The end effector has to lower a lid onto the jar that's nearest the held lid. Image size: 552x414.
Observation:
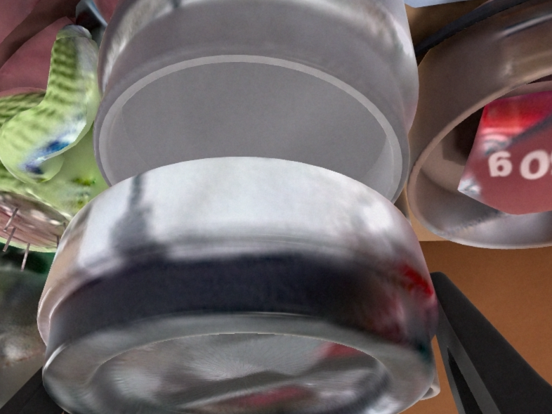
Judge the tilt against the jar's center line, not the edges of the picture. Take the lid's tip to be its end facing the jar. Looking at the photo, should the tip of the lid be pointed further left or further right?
It should be pointed further right.

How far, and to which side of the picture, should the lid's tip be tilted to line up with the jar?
5° to the right

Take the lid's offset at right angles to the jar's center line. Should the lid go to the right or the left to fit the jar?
It should go to the left.

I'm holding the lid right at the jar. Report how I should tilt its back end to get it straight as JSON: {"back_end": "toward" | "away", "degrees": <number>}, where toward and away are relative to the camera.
{"back_end": "away", "degrees": 7}

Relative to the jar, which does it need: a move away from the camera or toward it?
toward

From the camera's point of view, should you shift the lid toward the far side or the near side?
The near side
